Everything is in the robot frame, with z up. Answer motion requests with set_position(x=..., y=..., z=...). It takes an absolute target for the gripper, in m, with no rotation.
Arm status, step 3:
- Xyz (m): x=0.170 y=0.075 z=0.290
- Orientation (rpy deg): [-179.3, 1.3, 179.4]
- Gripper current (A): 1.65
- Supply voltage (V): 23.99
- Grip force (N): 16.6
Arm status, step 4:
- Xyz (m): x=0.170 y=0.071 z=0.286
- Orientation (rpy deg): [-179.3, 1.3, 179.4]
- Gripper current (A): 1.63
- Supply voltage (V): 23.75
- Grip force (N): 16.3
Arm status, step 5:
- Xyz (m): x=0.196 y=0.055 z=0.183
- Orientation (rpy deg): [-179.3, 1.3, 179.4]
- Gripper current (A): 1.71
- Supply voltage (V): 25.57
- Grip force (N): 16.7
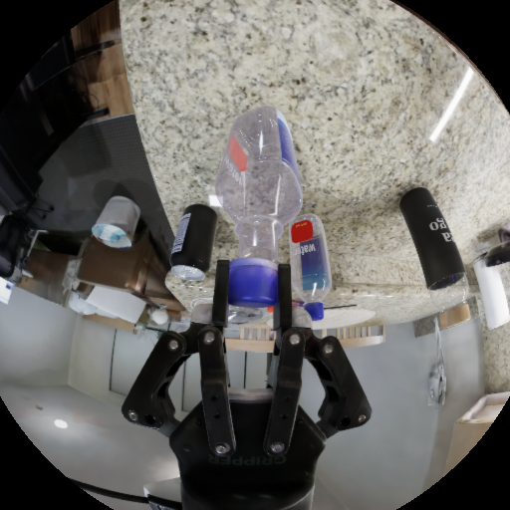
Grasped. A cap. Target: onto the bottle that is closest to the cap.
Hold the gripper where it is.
set_position(x=0.196, y=0.055, z=0.183)
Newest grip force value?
16.7 N
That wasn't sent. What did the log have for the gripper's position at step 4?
x=0.170 y=0.071 z=0.286
